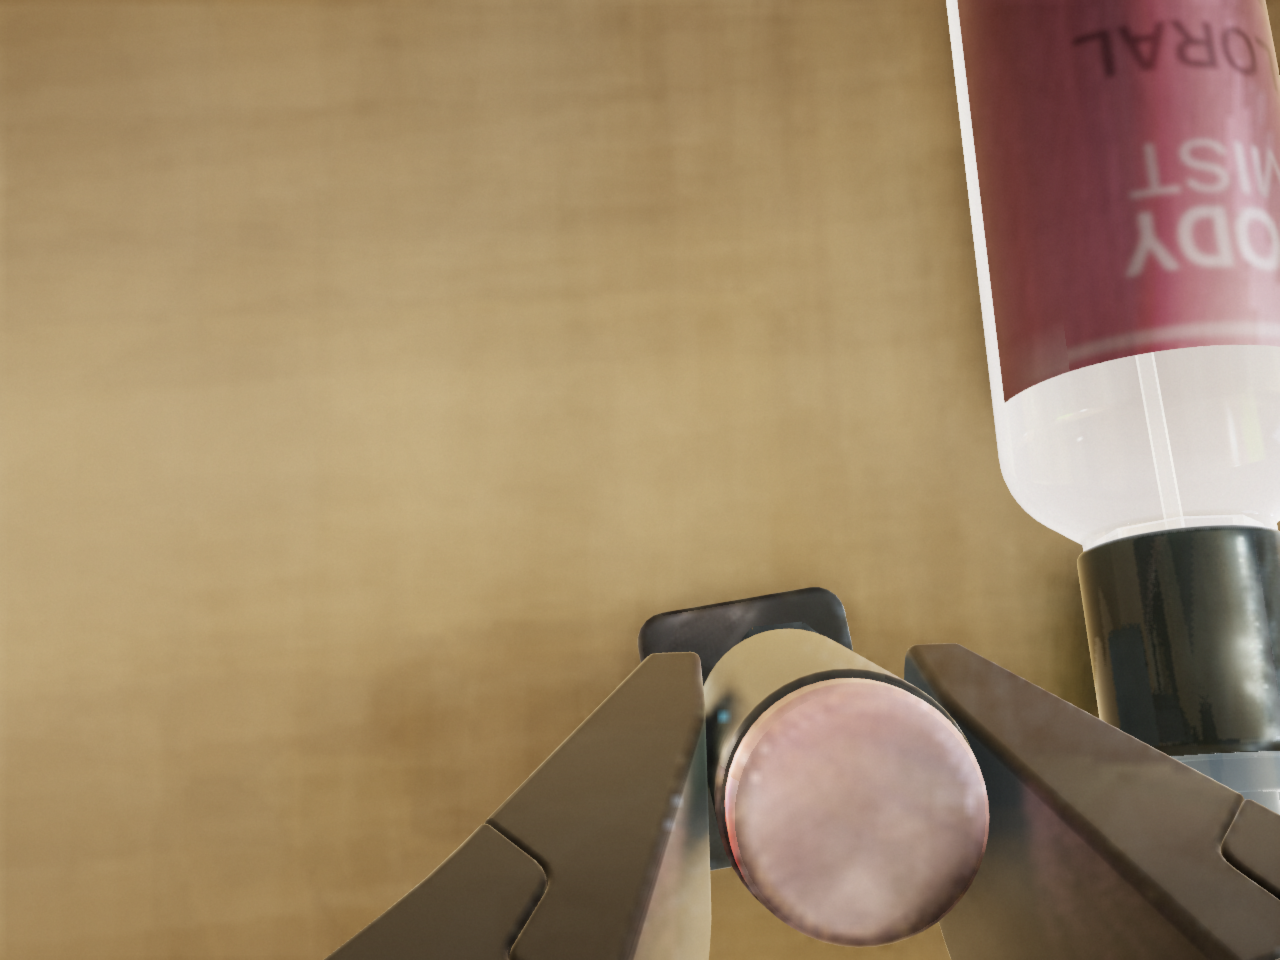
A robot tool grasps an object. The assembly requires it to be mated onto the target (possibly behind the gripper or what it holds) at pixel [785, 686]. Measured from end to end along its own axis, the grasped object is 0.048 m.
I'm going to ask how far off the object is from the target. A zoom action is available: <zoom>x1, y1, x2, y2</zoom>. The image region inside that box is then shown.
<zoom>480, 460, 900, 880</zoom>
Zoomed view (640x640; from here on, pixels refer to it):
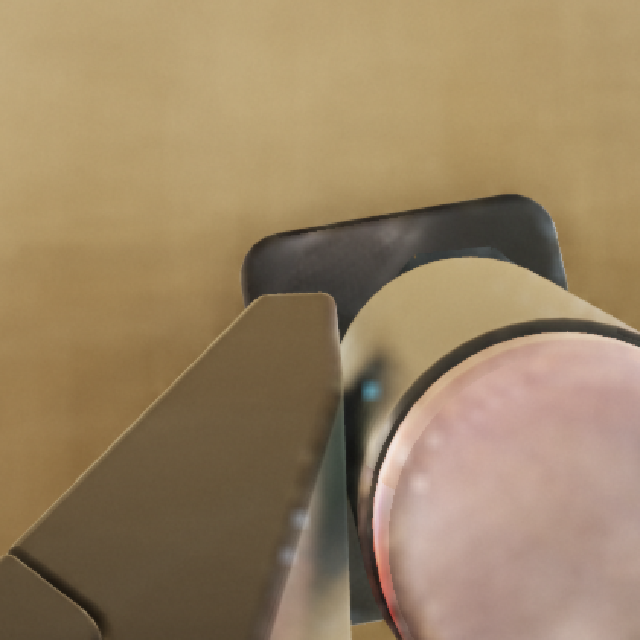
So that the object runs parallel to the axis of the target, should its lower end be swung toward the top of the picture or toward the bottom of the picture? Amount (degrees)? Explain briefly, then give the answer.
Lower end at [470, 398]
30 mm back along its center line: [527, 474]
If it were straight, that would be at [523, 337]
The difference has a component of 135.8 px toward the bottom of the picture
At about 21.84 px/mm, that's 135.8 / 21.84 = 6.2 mm
Its upper end leans asin(6.2 / 30) = 12° that way, so its lower end points toward the top of the picture
Answer: 12° down
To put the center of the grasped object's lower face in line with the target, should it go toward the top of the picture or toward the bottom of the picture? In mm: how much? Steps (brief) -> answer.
Lower end at [470, 398], target at [464, 345]
Gap along the axis ≈ 2.4 mm
Pushed straight on, it lands at [467, 401]
Its miss has a component of 56.0 px toward the bottom of the picture
Scale that way ≈ 16.21 px/mm
Offset = 56.0 / 16.21 = 3.5 mm
Answer: 3.5 mm up
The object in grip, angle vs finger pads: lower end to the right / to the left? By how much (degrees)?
0°
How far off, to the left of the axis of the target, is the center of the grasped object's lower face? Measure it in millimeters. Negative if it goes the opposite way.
-0.1
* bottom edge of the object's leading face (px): [472, 540]
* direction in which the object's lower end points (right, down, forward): [0.02, 0.06, 1.00]
